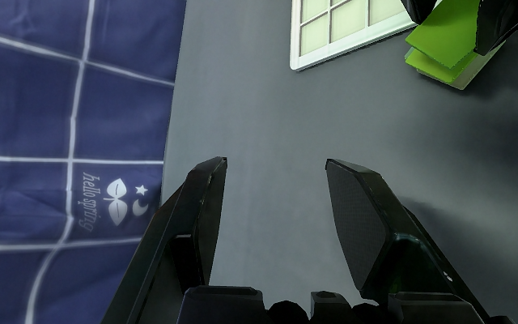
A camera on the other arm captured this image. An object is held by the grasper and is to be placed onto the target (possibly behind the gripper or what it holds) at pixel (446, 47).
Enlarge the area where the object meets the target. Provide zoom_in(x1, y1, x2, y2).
zoom_in(328, 0, 518, 190)
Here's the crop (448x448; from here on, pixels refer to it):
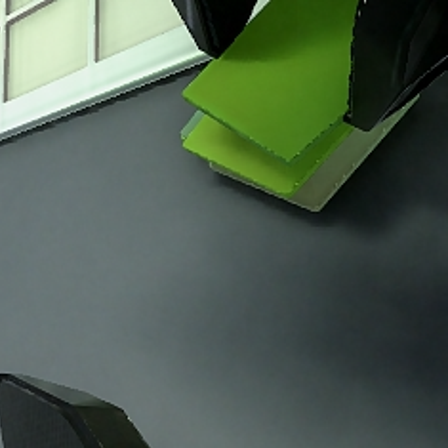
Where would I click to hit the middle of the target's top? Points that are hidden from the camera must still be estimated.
(278, 110)
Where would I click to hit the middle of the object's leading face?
(297, 71)
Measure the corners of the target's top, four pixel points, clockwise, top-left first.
(271, 28), (404, 65), (286, 196), (179, 146)
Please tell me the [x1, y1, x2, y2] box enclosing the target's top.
[179, 28, 404, 196]
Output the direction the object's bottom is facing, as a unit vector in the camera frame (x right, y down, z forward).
[0.68, 0.09, 0.73]
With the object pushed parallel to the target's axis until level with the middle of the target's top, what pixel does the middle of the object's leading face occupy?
(311, 99)
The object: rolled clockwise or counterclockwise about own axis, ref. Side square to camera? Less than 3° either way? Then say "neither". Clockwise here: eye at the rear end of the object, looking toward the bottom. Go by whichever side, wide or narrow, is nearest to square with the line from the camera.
counterclockwise
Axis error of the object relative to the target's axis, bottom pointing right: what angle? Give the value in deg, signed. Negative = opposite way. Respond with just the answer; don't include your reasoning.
-6
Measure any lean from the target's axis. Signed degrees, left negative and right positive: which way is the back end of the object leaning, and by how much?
+6°
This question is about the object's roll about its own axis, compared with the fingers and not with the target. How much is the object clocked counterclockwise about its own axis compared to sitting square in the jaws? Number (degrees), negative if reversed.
0
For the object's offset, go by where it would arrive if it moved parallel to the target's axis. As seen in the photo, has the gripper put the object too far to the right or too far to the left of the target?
It has put it too far to the right.
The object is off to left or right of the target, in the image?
Right
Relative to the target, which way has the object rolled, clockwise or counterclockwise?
clockwise
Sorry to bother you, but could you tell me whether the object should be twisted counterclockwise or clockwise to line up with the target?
Counterclockwise
